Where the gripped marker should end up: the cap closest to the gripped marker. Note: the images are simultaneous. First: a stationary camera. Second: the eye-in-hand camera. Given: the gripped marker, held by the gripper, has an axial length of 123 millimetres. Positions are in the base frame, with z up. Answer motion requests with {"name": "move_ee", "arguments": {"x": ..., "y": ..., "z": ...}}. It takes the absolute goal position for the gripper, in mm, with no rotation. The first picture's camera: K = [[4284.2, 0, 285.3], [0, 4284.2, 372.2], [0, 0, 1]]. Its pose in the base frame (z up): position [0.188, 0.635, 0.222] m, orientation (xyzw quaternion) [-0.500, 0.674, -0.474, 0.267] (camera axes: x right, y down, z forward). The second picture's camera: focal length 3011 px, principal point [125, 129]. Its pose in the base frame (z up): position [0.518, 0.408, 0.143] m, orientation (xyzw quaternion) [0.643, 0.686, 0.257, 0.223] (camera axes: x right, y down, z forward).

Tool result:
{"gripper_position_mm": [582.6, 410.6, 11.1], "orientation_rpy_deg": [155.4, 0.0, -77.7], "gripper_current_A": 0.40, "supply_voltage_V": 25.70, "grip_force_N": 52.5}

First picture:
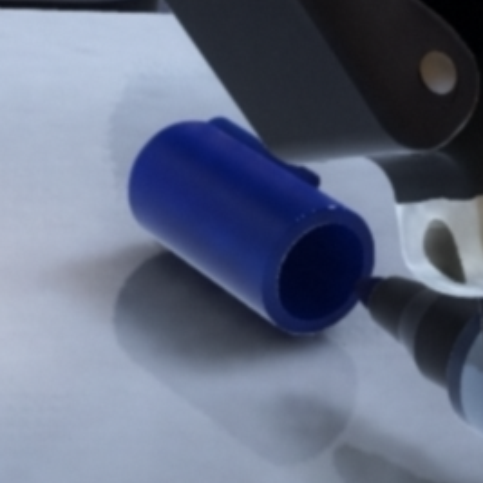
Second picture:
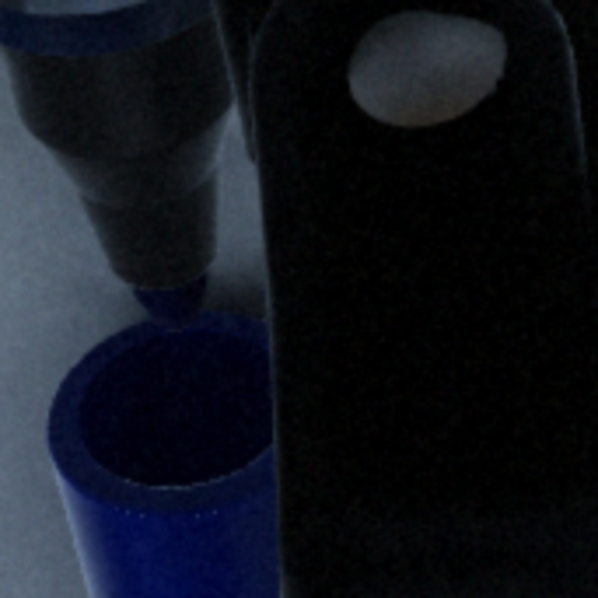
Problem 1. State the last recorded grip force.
52.5 N
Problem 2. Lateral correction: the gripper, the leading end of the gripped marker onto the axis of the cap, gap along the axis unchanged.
{"name": "move_ee", "arguments": {"x": 582.8, "y": 409.7, "z": 8.8}}
